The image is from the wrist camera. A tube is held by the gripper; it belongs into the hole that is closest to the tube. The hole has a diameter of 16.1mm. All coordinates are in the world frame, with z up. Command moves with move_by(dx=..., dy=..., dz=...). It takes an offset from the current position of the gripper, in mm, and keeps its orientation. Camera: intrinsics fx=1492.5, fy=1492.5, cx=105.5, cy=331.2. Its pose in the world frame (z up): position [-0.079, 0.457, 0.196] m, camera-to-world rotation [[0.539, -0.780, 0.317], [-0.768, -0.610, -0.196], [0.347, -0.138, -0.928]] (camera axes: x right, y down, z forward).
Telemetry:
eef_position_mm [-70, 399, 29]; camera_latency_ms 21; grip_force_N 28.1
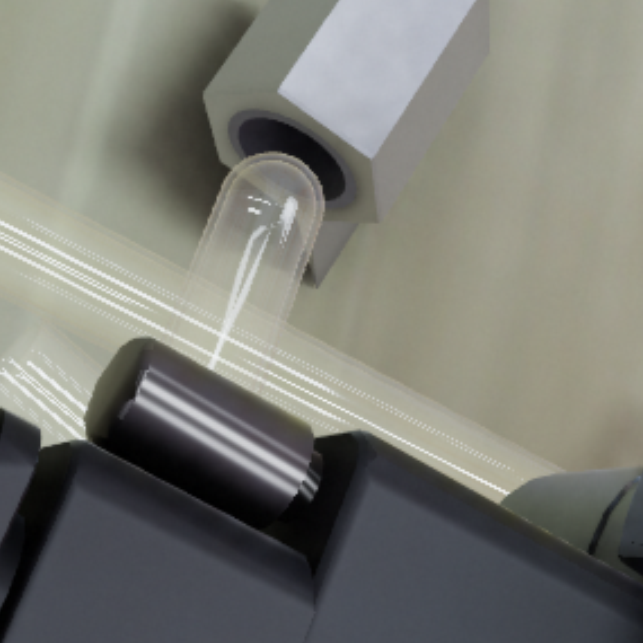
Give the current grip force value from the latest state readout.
28.1 N

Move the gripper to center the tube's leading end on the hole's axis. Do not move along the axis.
move_by(dx=0, dy=0, dz=-1)
